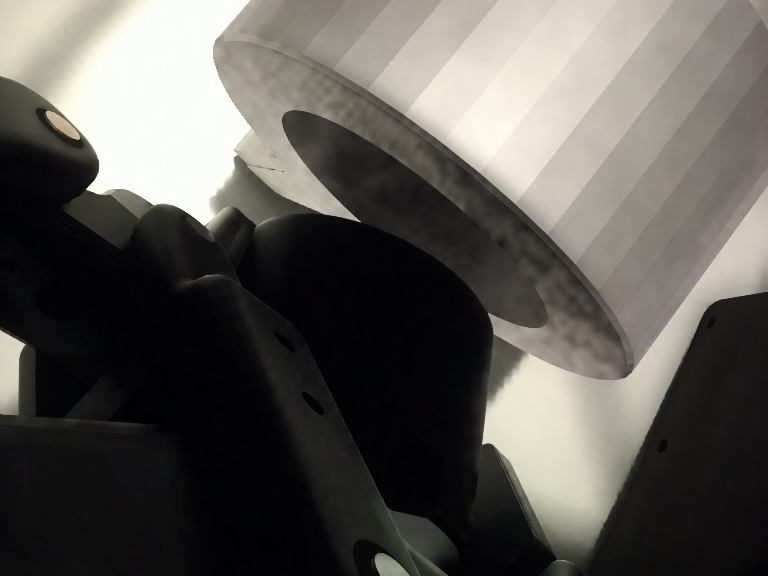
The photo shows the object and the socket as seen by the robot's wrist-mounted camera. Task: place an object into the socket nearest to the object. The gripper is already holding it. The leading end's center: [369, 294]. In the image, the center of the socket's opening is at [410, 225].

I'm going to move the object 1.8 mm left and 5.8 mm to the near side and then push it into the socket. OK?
Not yet. Tilt the object's back end 12° left and 20° to the far side, pivoting on its leading end. Then make that move, and guide it straight in.
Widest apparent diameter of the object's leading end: 266 px
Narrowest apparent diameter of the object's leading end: 118 px
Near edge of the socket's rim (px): [437, 189]
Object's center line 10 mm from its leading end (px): [347, 341]
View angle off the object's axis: 64°
